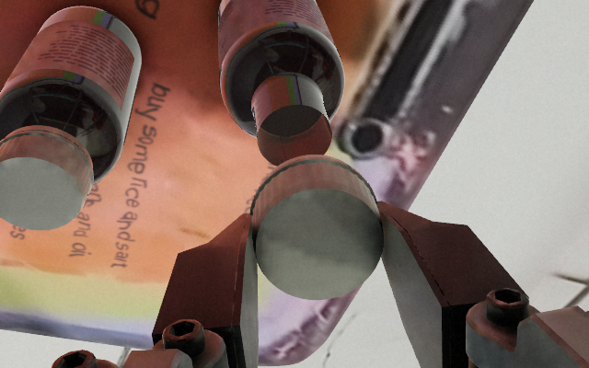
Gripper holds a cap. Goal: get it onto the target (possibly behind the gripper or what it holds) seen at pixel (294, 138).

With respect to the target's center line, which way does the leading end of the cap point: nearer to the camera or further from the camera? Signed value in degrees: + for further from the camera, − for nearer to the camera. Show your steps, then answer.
Leading end at (312, 208)
10 mm back along its center line: (316, 227)
If it were straight, that would be at (318, 235)
The difference has a component of 7.6 px nearer to the camera
At about 3.23 px/mm, that's 7.6 / 3.23 = 2.4 mm
Its back end leans asin(2.4 / 10) = 14° that way, so its leading end points further from the camera
So: 14
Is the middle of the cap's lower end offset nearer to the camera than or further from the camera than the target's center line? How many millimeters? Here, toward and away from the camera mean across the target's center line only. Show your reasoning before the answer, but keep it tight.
Leading end at (312, 208), target at (294, 138)
Gap along the axis ≈ 31.9 mm
Pushed straight on, it lands at (296, 139)
Its miss has a component of 1.5 px further from the camera
Scale that way ≈ 2.92 px/mm
Offset = 1.5 / 2.92 = 0.5 mm
So: further, 0.5 mm
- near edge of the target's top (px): (287, 105)
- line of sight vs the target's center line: 33°
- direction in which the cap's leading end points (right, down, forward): [-0.06, -0.40, 0.92]
